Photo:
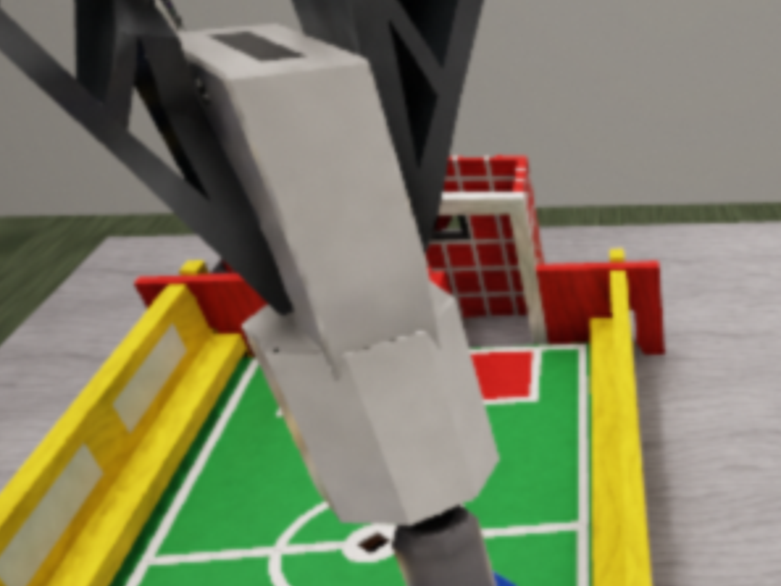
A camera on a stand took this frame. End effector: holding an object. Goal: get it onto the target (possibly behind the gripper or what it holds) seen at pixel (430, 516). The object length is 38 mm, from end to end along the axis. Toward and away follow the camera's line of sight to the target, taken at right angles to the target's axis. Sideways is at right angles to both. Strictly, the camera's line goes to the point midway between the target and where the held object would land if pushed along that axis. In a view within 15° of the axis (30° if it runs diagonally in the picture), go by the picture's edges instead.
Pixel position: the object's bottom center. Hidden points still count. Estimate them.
(411, 477)
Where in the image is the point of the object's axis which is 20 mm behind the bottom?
(342, 286)
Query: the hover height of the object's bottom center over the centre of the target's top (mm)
2 mm
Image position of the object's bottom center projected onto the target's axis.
(424, 498)
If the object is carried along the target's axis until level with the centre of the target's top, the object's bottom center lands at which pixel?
(417, 495)
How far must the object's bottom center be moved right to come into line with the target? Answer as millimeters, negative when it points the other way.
+1
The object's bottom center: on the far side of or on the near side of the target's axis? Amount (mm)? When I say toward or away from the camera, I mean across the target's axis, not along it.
Far side, 4 mm
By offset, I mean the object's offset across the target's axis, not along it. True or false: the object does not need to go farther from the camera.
True
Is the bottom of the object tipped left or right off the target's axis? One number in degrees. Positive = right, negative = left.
+1
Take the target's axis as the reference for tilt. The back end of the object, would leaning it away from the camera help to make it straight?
No
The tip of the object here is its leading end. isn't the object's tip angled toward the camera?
yes
